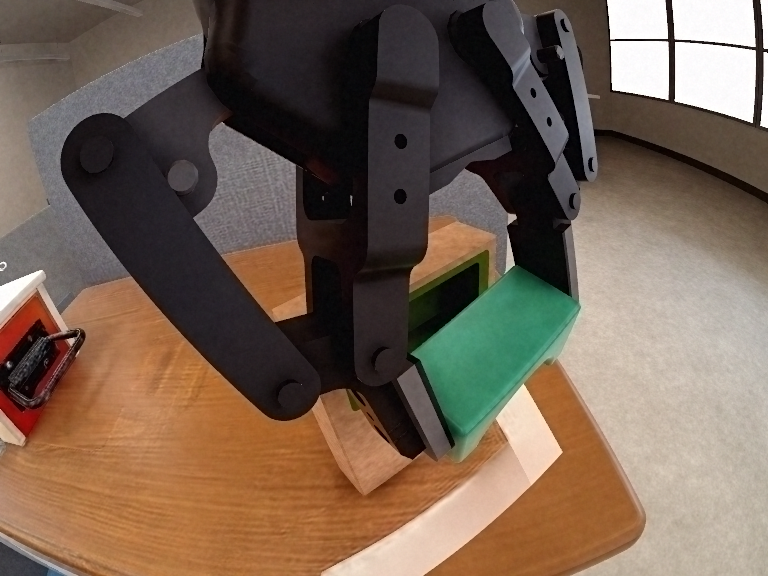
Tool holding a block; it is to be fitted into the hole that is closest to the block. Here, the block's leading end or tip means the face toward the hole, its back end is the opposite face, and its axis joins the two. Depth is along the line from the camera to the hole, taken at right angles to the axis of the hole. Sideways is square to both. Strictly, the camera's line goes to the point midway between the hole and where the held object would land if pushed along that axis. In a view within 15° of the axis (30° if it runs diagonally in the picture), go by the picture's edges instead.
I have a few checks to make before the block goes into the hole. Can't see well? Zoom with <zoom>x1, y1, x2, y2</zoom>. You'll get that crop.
<zoom>310, 160, 580, 430</zoom>
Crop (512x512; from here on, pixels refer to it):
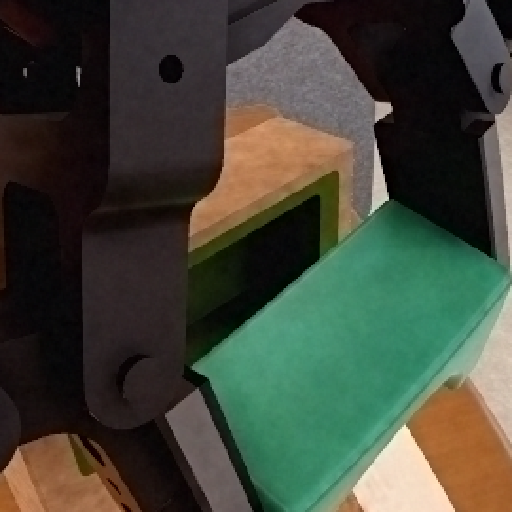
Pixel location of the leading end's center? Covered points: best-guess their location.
(282, 333)
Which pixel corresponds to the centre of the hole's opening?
(219, 318)
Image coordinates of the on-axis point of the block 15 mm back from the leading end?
(345, 381)
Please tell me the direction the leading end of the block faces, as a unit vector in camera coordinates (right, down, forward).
[-0.64, -0.50, 0.59]
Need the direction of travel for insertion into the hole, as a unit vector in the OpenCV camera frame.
[-0.60, -0.37, 0.71]
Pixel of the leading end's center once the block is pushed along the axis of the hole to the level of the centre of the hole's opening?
(227, 299)
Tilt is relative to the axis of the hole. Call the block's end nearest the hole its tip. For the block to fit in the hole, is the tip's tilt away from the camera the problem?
No
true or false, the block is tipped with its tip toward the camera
true
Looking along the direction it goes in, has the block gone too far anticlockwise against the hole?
Yes
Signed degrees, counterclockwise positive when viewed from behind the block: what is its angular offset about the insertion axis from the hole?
+9
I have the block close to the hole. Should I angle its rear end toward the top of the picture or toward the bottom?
Top
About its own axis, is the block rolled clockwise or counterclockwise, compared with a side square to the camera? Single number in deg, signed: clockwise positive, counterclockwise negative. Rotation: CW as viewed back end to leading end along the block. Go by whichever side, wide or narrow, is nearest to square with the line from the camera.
29
